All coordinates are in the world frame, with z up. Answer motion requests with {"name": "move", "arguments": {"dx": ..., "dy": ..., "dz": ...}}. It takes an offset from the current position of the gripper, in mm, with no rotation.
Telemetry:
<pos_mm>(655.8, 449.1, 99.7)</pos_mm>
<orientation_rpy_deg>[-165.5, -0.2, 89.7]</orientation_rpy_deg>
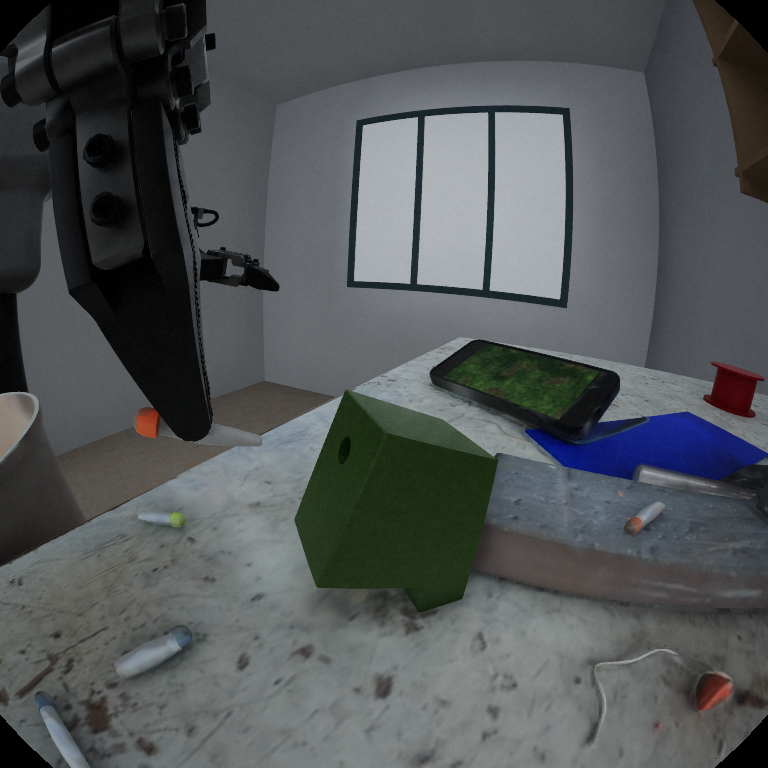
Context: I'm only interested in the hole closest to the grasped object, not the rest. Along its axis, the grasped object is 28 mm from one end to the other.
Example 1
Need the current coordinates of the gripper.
(655.8, 449.1, 99.7)
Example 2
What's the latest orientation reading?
[-165.5, -0.2, 89.7]
